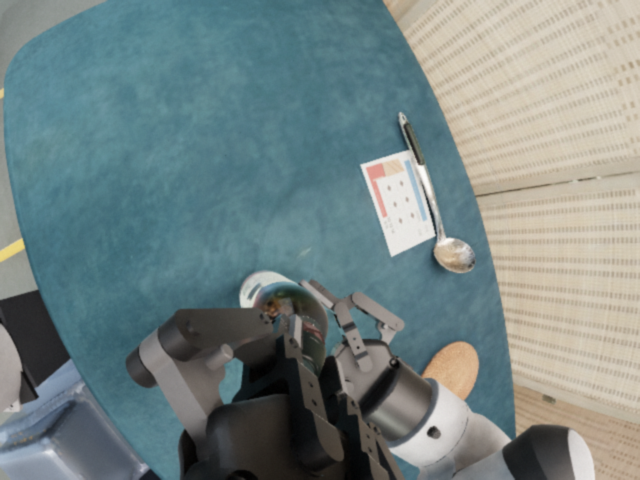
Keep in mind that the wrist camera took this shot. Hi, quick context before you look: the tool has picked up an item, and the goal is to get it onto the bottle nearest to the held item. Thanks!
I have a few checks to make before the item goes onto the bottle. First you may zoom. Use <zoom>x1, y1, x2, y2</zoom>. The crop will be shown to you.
<zoom>230, 290, 340, 400</zoom>
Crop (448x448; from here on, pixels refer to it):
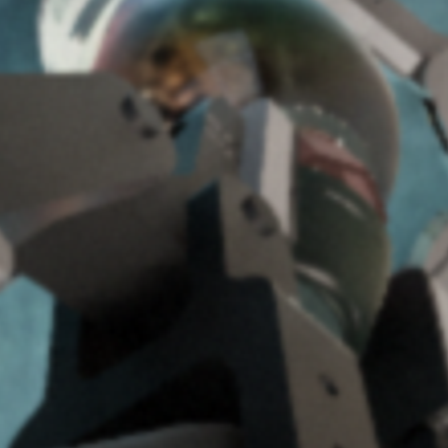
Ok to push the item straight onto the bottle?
No. Tilt the item's rear end 31° right and 20° toward the top of the picture, pivoting on its leading end. Shift the item 8.2 mm right and 4.4 mm toward the bottom of the picture. Then guide it straight on.
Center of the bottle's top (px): (316, 224)
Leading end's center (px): (295, 238)
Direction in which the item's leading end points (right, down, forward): [0.23, -0.34, 0.91]
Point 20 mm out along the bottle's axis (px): (354, 267)
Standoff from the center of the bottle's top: 16.8 mm
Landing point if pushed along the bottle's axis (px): (267, 203)
